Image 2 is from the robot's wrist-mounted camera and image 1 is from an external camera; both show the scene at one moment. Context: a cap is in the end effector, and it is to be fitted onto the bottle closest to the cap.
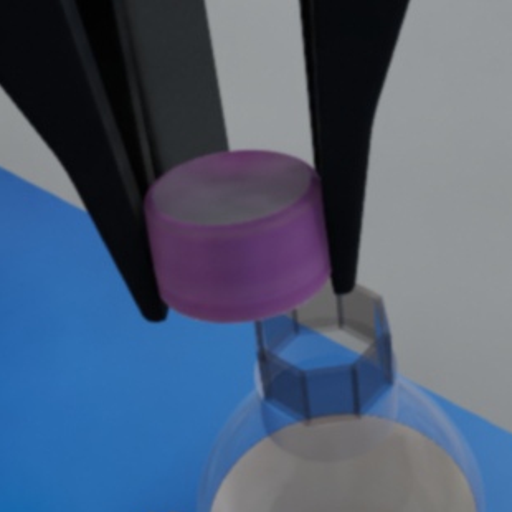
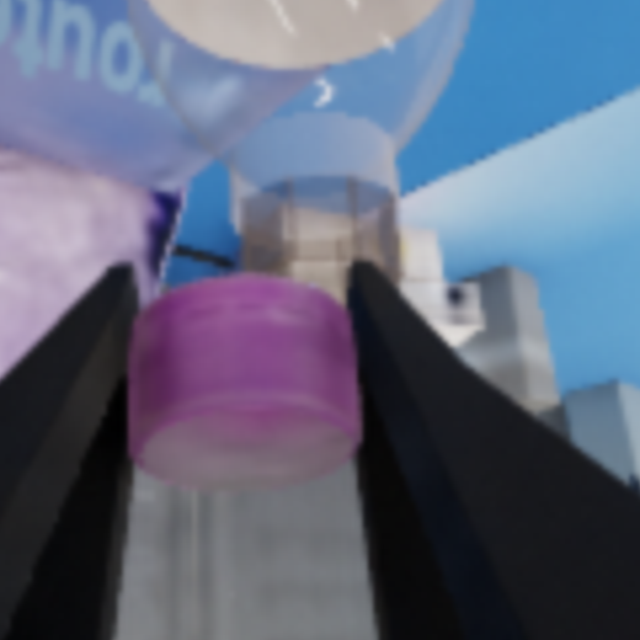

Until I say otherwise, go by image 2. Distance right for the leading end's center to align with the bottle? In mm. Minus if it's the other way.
11.6
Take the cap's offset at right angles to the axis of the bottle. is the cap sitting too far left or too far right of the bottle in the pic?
too far left
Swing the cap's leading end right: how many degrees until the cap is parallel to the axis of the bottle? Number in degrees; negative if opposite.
1
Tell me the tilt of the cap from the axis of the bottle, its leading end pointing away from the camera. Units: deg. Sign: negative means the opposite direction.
11
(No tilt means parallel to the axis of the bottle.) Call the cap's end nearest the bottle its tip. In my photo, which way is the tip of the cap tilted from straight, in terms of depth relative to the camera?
Away from the camera
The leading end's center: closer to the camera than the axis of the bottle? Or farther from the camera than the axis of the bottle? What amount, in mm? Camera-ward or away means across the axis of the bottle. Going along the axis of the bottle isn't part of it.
Closer, 6.3 mm
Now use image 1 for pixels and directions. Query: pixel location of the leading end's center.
(244, 273)
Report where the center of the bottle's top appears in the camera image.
(320, 323)
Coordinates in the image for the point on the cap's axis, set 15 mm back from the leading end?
(233, 196)
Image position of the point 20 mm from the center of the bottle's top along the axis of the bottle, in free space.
(311, 236)
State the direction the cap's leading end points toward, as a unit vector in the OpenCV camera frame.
[0.09, 0.85, 0.52]
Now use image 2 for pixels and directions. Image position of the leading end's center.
(242, 334)
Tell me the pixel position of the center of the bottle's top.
(322, 288)
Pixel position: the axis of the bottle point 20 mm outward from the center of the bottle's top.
(332, 423)
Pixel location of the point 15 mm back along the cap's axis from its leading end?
(246, 439)
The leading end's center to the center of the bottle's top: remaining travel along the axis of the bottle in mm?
8.6 mm
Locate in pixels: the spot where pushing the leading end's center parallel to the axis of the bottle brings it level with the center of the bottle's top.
(240, 276)
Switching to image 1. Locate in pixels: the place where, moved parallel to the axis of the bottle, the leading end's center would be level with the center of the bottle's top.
(250, 308)
